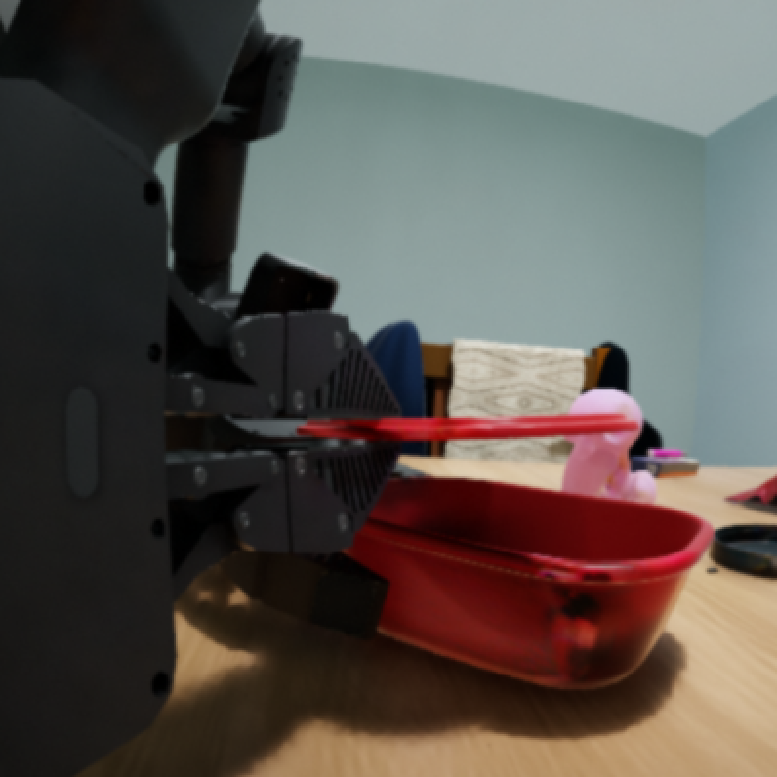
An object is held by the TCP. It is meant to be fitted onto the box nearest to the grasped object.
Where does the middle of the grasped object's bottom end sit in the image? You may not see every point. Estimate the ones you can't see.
[452, 434]
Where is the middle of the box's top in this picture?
[515, 509]
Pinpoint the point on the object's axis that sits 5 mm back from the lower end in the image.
[452, 422]
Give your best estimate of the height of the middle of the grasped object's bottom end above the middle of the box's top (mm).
30 mm
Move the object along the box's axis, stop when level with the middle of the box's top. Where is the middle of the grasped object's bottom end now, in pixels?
[448, 502]
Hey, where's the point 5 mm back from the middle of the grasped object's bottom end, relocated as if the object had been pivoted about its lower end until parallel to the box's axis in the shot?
[453, 422]
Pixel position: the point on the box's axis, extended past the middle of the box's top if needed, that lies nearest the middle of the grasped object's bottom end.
[520, 440]
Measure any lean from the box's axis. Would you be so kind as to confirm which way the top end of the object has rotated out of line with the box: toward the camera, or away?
Away
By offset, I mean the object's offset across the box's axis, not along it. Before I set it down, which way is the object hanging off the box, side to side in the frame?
Left
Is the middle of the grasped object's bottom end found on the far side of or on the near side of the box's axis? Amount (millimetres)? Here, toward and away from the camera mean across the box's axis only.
Hard to tell from this view: probably between 2 mm to the far side and 19 mm to the far side. I'd look again from closer, or from another side.
